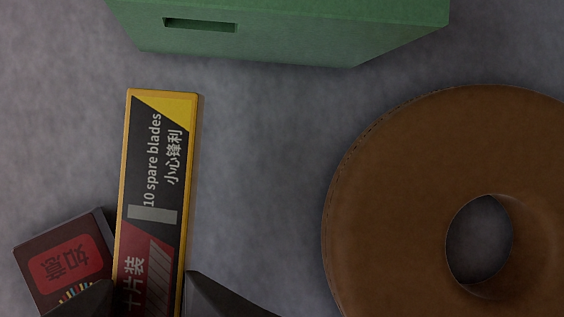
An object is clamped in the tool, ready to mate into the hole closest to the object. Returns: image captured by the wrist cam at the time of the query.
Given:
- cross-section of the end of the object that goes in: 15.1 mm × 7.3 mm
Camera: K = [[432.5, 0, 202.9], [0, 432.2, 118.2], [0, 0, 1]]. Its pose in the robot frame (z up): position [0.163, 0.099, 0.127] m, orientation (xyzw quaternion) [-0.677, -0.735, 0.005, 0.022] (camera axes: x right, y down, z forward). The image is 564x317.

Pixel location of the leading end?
(166, 90)
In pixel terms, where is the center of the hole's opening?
(201, 25)
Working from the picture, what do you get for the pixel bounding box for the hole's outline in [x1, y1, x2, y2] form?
[161, 16, 240, 33]
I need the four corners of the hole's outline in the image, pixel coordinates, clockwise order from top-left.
(161, 16), (240, 23), (237, 33), (164, 27)
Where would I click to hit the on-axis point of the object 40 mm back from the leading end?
(151, 280)
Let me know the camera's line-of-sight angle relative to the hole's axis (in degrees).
76 degrees
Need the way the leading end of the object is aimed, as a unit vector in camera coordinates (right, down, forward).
[0.08, -1.00, -0.02]
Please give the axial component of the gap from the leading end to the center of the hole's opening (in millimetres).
14.5 mm
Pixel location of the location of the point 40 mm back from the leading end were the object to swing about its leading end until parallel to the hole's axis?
(150, 284)
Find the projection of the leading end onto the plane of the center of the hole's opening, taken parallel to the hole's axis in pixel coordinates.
(172, 22)
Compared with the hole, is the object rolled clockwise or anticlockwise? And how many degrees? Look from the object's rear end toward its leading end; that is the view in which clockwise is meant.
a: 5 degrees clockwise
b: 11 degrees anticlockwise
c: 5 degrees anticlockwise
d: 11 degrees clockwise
b
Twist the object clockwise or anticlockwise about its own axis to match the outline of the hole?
Clockwise
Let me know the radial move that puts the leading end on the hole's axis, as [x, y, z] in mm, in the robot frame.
[0.0, 6.0, -0.5]
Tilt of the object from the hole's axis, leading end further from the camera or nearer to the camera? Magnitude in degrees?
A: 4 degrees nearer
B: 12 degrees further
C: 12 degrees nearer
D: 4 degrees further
A
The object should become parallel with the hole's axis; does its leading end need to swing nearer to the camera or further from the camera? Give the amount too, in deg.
Further, 4 degrees
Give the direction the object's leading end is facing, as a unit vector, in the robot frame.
[-1.00, 0.00, 0.06]
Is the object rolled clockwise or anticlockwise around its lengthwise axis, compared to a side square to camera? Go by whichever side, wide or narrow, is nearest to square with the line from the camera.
Anticlockwise
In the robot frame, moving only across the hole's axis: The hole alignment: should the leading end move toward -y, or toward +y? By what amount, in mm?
+y, 6.0 mm
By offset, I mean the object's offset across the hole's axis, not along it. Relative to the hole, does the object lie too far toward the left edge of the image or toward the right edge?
It lies too far toward the left edge.
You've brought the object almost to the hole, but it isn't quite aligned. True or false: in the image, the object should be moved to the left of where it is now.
False
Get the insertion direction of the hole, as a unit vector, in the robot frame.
[-1.00, 0.00, 0.00]
